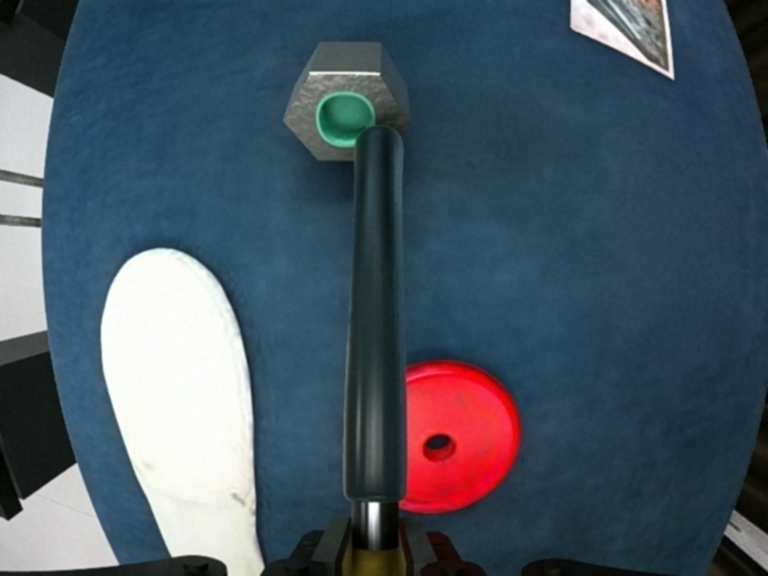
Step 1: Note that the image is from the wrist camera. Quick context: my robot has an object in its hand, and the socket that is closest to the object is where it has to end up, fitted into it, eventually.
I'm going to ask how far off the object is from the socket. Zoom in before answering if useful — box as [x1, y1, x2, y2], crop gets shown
[250, 20, 550, 320]
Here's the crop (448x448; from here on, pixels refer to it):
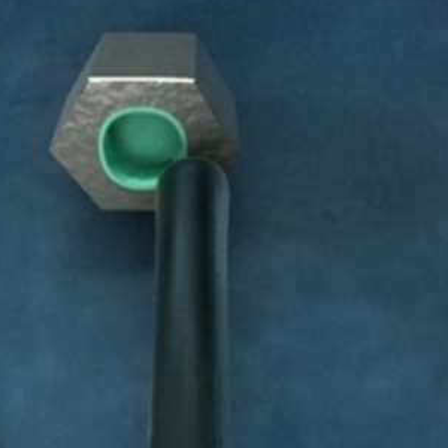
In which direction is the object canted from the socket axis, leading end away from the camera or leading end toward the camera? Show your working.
Leading end at (192, 185)
50 mm back along its center line: (190, 330)
If it were straight, that would be at (189, 326)
The difference has a component of 3.7 px away from the camera
At about 2.64 px/mm, that's 3.7 / 2.64 = 1.4 mm
Its tail end leans asin(1.4 / 50) = 2° that way, so its leading end points toward the camera
Answer: toward
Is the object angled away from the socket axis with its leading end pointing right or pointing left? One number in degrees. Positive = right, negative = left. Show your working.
Leading end at (192, 185)
50 mm back along its center line: (190, 330)
If it were straight, that would be at (189, 326)
The difference has a component of 1.5 px right
At about 4.42 px/mm, that's 1.5 / 4.42 = 0.3 mm
Its tail end leans asin(0.3 / 50) = 0° that way
Answer: 0
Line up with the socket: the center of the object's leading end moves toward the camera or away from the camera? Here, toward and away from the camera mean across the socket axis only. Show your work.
Leading end at (192, 185), socket at (142, 150)
Gap along the axis ≈ 4.3 mm
Pushed straight in, it lands at (192, 176)
Its miss has a component of 22.4 px away from the camera
Scale that way ≈ 2.78 px/mm
Offset = 22.4 / 2.78 = 8.1 mm
Answer: toward
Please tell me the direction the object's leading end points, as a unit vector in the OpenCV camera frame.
[0.00, -0.89, 0.46]
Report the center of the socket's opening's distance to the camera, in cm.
16.2 cm
